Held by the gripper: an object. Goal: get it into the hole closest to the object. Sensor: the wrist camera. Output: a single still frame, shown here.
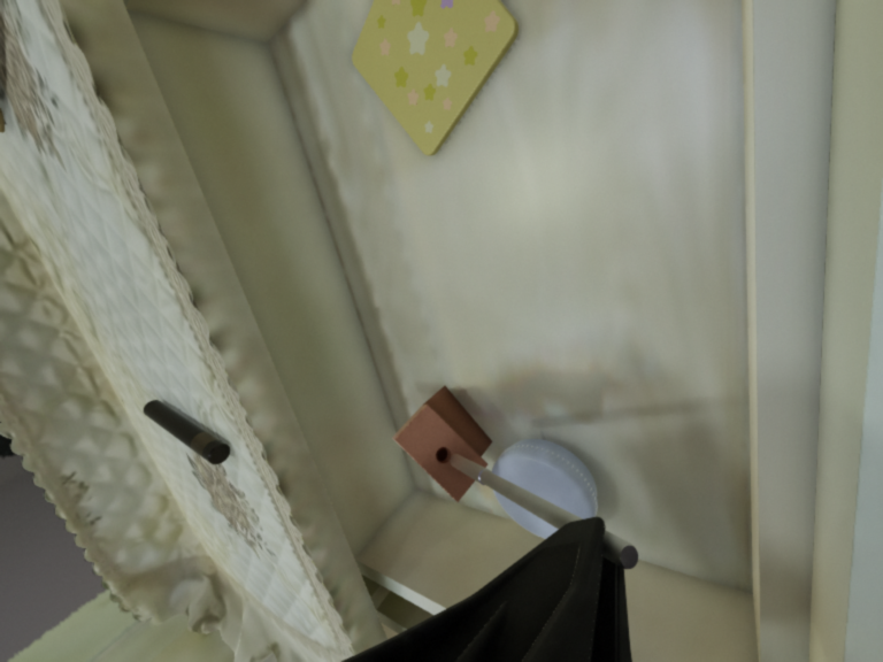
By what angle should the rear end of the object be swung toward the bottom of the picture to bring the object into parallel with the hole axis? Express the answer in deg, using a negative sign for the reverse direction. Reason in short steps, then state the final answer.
Leading end at [456, 460]
50 mm back along its center line: [485, 477]
If it were straight, that would be at [479, 470]
The difference has a component of 6.7 px toward the bottom of the picture
At about 2.02 px/mm, that's 6.7 / 2.02 = 3.3 mm
Its rear end leans asin(3.3 / 50) = 4° that way, so its leading end points toward the top of the picture
Final answer: -4
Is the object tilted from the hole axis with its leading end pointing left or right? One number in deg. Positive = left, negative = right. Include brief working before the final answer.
Leading end at [456, 460]
50 mm back along its center line: [485, 477]
If it were straight, that would be at [479, 470]
The difference has a component of 6.7 px right
At about 1.82 px/mm, that's 6.7 / 1.82 = 3.7 mm
Its rear end leans asin(3.7 / 50) = 4° that way, so its leading end points left
Final answer: 4
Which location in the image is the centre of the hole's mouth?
[443, 455]
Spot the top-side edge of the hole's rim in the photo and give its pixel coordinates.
[443, 447]
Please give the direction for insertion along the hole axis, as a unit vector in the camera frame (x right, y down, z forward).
[-0.21, 0.23, 0.95]
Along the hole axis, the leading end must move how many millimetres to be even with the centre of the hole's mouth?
Unclear from nearly end-on: about 18 to 47 mm. A side view would help.
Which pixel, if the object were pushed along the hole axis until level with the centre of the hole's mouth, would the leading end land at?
[447, 457]
